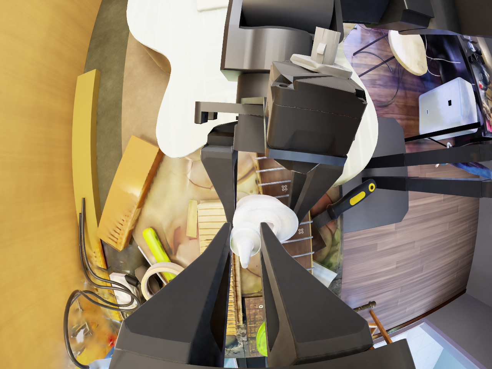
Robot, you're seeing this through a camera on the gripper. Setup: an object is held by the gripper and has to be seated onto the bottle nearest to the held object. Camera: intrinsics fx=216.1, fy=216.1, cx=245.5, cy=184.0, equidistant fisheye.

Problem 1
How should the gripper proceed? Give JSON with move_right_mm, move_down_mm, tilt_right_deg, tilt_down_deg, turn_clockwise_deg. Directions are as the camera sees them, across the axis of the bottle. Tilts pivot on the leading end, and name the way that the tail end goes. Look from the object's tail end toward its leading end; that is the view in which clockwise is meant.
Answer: {"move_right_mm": 13.3, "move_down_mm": -0.6, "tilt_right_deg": 0, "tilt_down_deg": -3, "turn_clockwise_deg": 0}
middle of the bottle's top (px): (267, 229)
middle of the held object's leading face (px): (245, 236)
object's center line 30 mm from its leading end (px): (244, 259)
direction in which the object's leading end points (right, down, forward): [0.01, -0.09, 1.00]
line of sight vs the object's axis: 19.0°
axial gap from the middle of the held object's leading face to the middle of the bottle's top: 12.7 mm
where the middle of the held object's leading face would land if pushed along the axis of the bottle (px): (245, 230)
